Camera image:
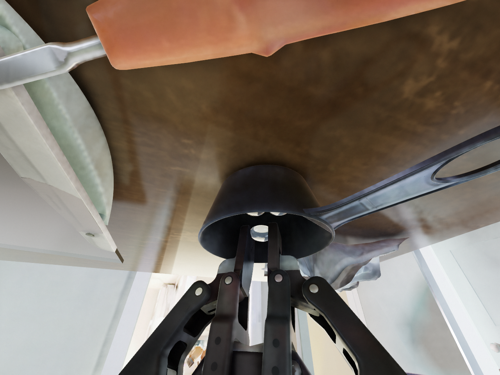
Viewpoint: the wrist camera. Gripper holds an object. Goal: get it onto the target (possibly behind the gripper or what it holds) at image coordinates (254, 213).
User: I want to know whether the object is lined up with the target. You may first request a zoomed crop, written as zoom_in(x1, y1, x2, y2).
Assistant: zoom_in(200, 190, 300, 290)
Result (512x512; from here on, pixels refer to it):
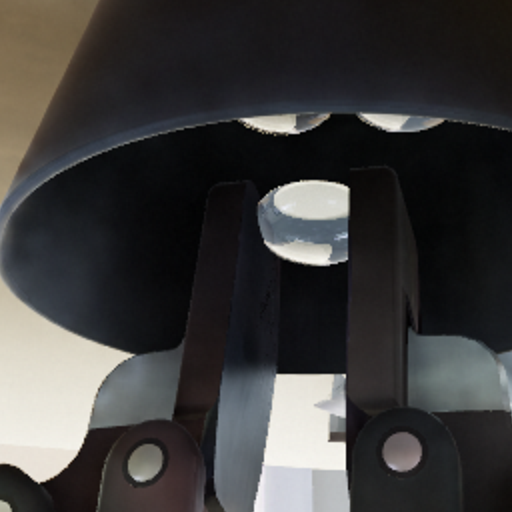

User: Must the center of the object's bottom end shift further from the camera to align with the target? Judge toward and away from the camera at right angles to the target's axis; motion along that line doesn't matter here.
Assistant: No
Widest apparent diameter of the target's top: 70 px
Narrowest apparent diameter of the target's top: 34 px
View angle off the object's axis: 64 degrees
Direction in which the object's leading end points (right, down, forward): [0.04, -0.79, 0.62]
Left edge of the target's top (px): (245, 123)
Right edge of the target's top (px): (316, 122)
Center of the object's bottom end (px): (315, 201)
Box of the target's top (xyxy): [246, 105, 316, 139]
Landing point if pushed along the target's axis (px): (313, 129)
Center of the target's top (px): (281, 122)
